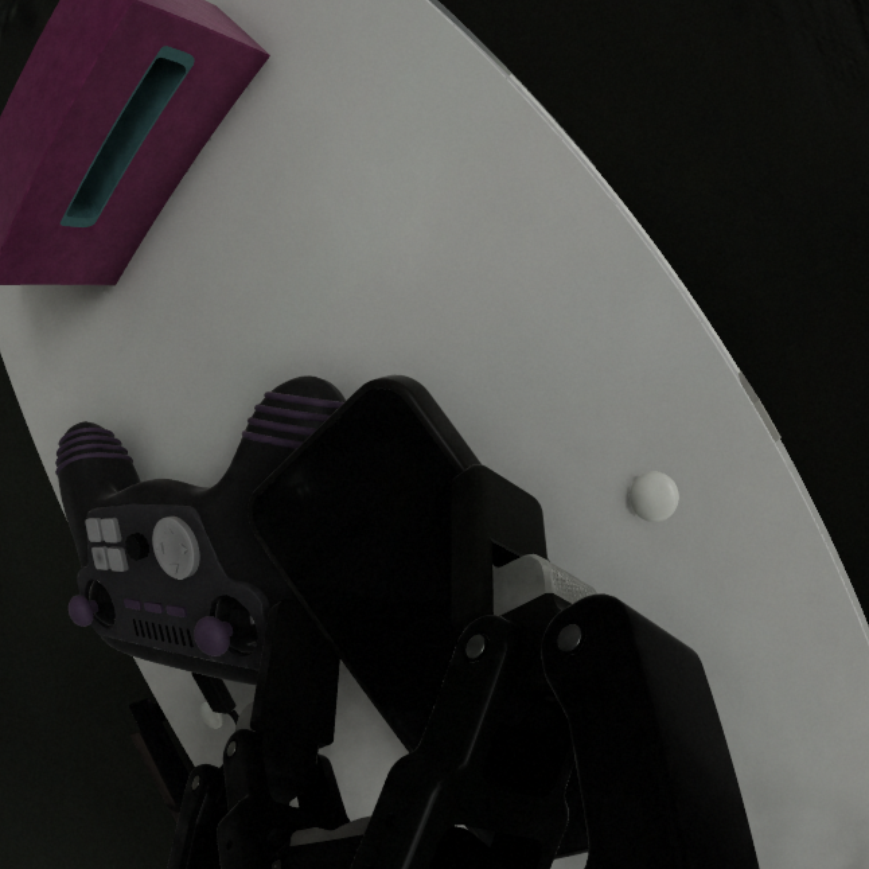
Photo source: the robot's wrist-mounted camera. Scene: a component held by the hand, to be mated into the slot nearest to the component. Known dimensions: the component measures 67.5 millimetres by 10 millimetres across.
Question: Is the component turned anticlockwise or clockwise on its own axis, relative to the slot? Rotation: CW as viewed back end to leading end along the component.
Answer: Anticlockwise
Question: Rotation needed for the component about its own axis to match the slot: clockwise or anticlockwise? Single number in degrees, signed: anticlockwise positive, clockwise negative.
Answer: -3.7
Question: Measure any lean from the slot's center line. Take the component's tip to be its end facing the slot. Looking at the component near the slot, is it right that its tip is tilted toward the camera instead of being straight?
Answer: Yes
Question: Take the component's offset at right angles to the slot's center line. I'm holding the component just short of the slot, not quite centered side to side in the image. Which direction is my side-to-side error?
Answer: Leftward.
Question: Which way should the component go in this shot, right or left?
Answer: It should go right.
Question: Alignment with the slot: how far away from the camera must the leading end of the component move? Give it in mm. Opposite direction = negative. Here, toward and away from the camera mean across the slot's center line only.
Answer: 8.0
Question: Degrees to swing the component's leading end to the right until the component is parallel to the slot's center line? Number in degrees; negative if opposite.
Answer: 1.0
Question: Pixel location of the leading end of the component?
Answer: (311, 439)
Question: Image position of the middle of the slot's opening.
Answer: (122, 142)
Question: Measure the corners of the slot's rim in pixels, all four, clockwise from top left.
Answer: (158, 56), (189, 66), (95, 219), (65, 216)
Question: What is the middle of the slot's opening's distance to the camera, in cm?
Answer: 24.7 cm
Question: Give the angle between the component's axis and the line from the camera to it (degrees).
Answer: 78.5 deg
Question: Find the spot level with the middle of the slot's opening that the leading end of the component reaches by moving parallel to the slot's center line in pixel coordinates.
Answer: (107, 134)
